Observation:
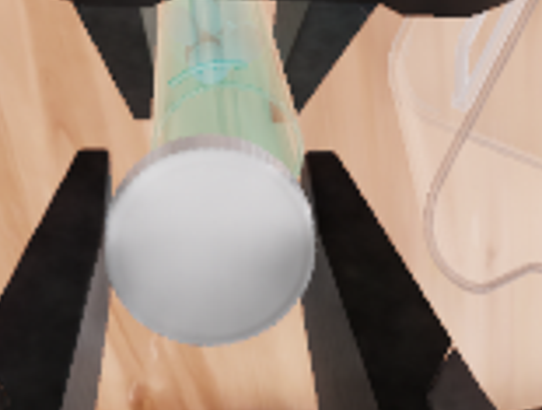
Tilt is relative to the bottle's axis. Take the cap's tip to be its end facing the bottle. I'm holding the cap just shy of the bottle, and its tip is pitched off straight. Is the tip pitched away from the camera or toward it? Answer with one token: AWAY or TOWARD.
AWAY
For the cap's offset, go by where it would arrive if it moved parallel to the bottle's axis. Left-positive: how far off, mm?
4 mm
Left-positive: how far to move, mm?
-4 mm
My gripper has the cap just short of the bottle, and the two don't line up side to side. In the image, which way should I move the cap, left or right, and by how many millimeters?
Right, 4 mm
